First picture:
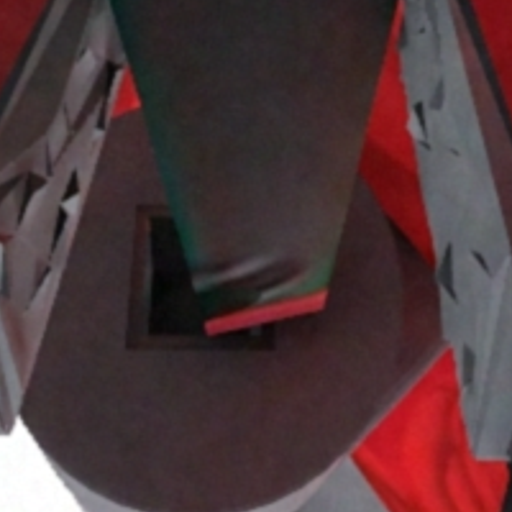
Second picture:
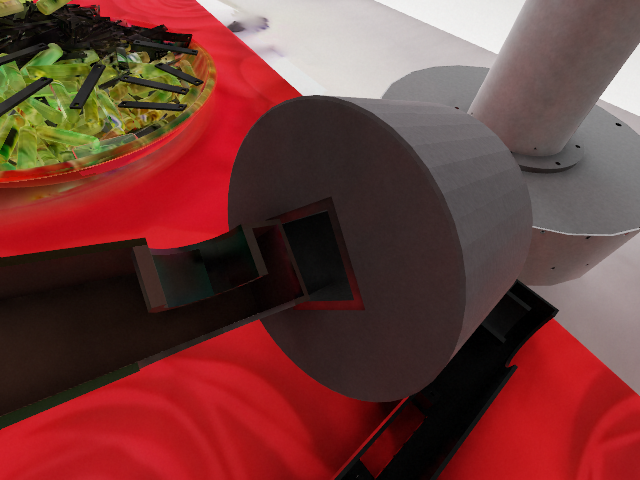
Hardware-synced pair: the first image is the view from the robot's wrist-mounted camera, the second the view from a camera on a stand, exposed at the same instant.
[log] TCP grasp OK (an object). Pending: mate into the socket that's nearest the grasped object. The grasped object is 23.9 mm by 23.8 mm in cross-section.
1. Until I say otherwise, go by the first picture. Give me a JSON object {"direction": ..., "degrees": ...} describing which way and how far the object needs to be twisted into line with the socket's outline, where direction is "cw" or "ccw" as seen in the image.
{"direction": "cw", "degrees": 11}
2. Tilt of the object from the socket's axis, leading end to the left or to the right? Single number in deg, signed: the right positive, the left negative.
4
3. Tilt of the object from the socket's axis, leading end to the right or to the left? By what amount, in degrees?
Right, 4 deg
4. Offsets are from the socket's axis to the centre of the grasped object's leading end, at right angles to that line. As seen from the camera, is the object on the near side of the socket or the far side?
far
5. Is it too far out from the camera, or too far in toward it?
Too far out from the camera, 1.1 mm.
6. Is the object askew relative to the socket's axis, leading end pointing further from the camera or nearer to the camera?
Further
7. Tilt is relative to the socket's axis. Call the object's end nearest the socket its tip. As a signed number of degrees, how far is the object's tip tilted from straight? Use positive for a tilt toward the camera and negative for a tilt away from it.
-6°
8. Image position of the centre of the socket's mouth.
(202, 273)
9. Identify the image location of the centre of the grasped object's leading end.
(253, 262)
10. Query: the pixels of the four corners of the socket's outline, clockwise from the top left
(148, 216), (259, 217), (261, 335), (139, 334)
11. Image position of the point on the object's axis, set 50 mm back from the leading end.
(249, 180)
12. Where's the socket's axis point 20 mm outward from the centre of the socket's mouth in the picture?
(204, 237)
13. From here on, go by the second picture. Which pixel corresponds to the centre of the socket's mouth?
(310, 260)
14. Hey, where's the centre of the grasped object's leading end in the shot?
(270, 270)
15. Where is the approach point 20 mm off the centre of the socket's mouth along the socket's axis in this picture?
(253, 284)
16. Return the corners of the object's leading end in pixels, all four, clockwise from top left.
(237, 247), (279, 218), (310, 299), (262, 316)
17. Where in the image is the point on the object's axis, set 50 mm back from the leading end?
(64, 330)
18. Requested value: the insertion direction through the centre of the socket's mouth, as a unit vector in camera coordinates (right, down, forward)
[0.69, -0.26, 0.68]
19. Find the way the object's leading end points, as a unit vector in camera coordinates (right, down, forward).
[0.66, -0.15, 0.74]
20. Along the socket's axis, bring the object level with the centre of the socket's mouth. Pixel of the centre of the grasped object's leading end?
(288, 263)
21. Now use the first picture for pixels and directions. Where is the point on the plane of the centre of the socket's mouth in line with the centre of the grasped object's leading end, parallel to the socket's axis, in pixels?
(251, 274)
